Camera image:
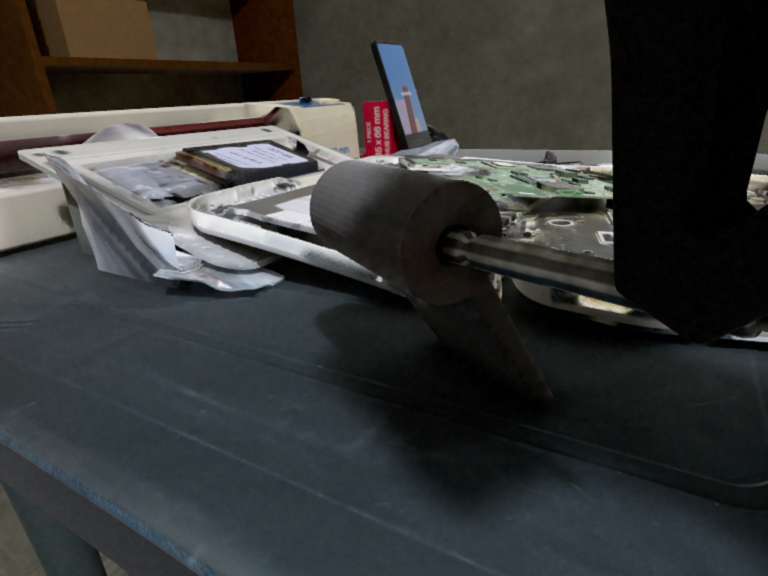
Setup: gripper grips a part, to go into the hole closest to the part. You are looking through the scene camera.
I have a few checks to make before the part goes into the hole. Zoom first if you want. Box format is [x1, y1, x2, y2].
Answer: [400, 170, 550, 320]
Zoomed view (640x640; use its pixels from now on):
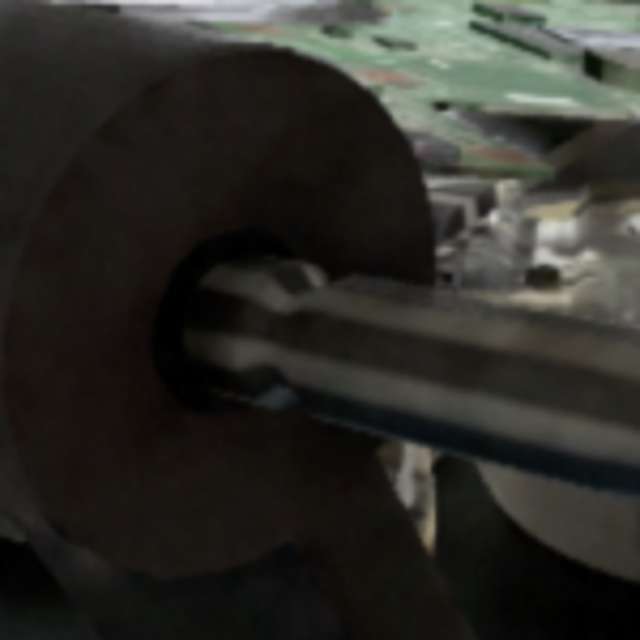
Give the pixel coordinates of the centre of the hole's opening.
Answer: [232, 323]
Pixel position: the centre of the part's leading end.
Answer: [227, 322]
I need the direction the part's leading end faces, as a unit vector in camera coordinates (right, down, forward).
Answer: [-0.55, -0.22, 0.81]
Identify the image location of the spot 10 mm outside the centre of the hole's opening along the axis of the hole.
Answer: [351, 368]
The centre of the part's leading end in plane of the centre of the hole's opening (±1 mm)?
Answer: Yes
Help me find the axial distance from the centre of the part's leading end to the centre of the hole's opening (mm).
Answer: 0.4 mm
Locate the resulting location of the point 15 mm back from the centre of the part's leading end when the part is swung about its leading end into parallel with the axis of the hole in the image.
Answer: [414, 393]
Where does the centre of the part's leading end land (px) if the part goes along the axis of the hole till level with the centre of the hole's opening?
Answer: [222, 320]
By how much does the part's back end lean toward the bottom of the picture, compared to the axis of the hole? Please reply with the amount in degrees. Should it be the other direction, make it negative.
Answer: -6
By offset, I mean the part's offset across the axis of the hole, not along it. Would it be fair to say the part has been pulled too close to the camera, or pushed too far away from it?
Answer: pulled
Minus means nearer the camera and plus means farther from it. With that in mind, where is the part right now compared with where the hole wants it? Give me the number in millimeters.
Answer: -0.7 mm
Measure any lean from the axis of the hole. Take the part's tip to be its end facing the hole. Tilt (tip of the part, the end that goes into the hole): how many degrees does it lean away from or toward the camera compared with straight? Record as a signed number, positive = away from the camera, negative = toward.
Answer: -2°
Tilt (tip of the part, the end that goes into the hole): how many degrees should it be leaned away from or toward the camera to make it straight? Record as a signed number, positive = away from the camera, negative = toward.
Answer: 2°
